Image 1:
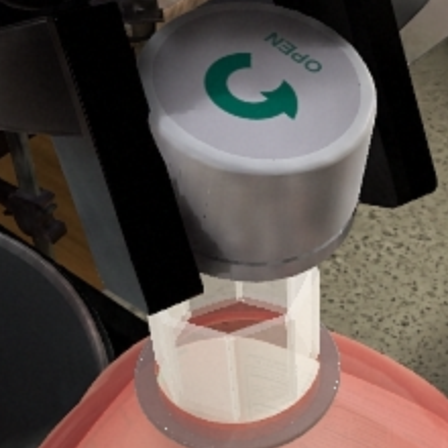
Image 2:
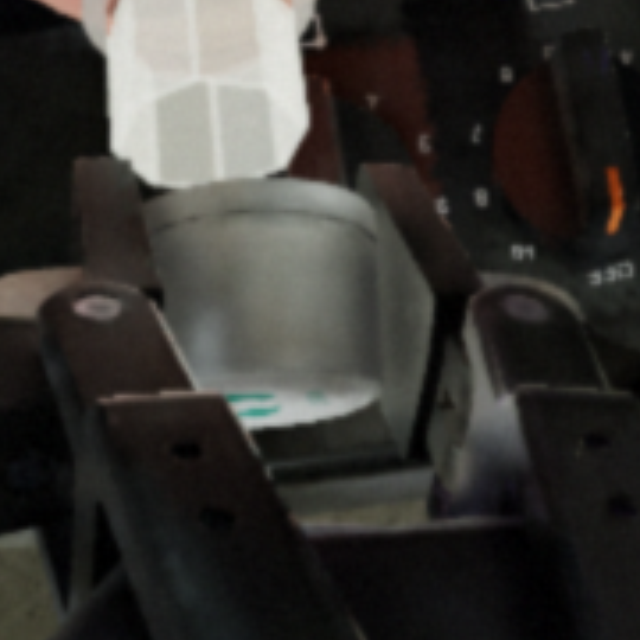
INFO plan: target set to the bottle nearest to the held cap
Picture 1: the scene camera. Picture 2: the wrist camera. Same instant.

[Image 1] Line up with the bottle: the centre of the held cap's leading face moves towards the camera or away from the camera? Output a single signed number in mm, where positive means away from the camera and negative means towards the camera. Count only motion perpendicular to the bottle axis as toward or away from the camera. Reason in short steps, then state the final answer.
Image 1: leading end at [247, 191], bottle at [230, 273]
Image 2: leading end at [249, 222], bottle at [208, 137]
Let g be the gap along the axis, d the offset away from image 1's camera, and s the offset to the right in image 1
s ≈ 3.2 mm
In image 1 it looks 11.5 mm out along the axis: 0.68 g + 0.73 d - 0.01 s = 11.5
In image 2 it looks 11.0 mm out along the axis: 0.81 g - 0.47 d + 0.35 s = 11.0
Solving: g = 13.9 mm, d = 2.9 mm
Final answer: -2.9
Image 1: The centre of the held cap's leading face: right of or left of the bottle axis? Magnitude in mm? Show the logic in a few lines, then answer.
Leading end at [247, 191], bottle at [230, 273]
Gap along the axis ≈ 13.8 mm
Pushed straight on, it lands at [250, 258]
Its miss has a component of 21.4 px right
Scale that way ≈ 6.74 px/mm
Offset = 21.4 / 6.74 = 3.2 mm
Final answer: 3.2 mm right
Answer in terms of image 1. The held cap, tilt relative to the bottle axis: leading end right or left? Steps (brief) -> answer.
Leading end at [247, 191]
20 mm back along its center line: [257, 96]
If it were straight, that would be at [241, 78]
The difference has a component of 14.9 px right
At about 7.89 px/mm, that's 14.9 / 7.89 = 1.9 mm
Its tail end leans asin(1.9 / 20) = 5° that way, so its leading end points left
Final answer: left
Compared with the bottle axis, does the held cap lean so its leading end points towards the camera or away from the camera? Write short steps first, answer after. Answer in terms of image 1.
If it were straight, the held cap would be seen about 48° from end-on
It's seen about 38° from end-on
Its tail end leans 48 - 38 = 10° towards the camera, so its leading end points away from the camera
Final answer: away
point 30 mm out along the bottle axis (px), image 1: [218, 116]
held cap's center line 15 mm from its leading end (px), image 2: [256, 338]
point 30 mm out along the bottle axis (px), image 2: [225, 342]
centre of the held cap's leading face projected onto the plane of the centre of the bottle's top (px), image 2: [240, 133]
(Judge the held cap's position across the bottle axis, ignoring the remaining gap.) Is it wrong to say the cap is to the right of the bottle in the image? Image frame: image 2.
No
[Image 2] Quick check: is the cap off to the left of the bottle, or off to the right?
It's off to the right.
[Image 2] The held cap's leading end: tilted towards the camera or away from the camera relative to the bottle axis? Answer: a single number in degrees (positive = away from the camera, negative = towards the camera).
-11
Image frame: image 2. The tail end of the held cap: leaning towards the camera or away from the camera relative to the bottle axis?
away
